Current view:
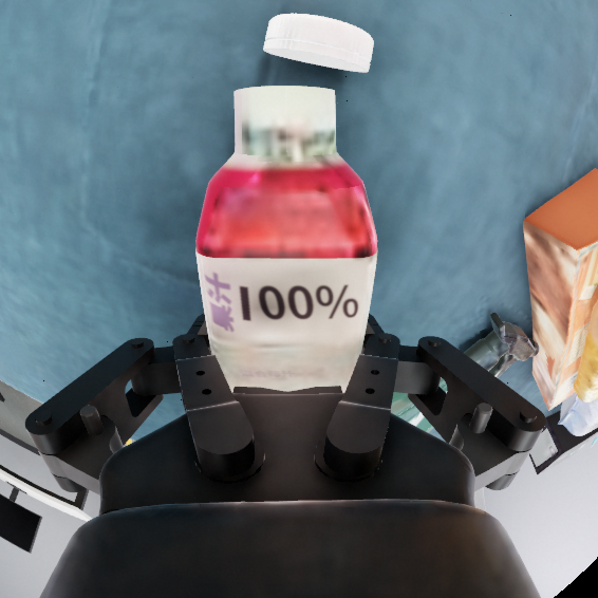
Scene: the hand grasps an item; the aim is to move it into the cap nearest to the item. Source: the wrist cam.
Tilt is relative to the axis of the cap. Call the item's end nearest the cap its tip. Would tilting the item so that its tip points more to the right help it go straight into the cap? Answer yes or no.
yes

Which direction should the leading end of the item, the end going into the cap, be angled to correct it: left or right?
right

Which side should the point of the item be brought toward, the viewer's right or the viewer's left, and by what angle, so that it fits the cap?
The viewer's right, 12°

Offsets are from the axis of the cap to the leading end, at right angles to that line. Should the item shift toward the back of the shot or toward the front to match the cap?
Toward the back

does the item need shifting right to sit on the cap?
yes

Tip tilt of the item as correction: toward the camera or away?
As correction, the tip should be tilted 4° toward the camera.

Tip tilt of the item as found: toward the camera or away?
As found, the tip is tilted 4° away from the camera.
